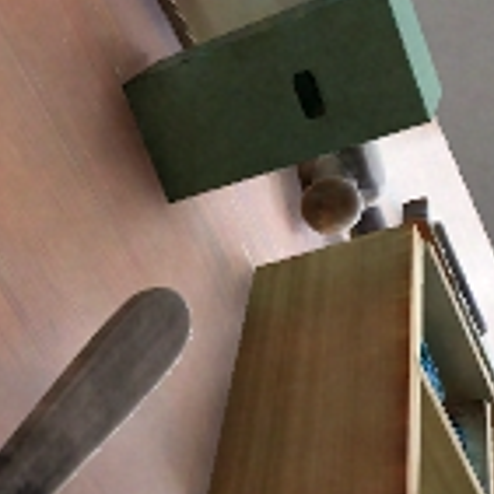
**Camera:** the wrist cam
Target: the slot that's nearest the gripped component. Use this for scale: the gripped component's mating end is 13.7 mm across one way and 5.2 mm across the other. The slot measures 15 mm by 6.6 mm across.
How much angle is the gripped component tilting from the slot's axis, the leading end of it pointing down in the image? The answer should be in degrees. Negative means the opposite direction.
-20.1
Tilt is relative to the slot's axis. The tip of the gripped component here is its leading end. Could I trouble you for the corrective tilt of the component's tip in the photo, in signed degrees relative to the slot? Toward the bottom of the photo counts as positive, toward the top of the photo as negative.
+20.1°
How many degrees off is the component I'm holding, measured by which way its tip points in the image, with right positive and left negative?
14.2°
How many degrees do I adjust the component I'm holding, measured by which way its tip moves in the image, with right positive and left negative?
-14.2°
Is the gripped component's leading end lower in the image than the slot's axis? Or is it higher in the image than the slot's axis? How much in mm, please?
4 mm higher
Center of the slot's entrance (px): (308,95)
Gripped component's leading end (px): (177,301)
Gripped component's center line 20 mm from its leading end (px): (113,374)
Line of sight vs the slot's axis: 15.2 deg
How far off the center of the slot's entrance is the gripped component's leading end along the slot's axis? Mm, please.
Hard to tell from this far: about 148 to 184 mm. A closer look would settle it.
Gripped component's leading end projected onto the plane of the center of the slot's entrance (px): (333,85)
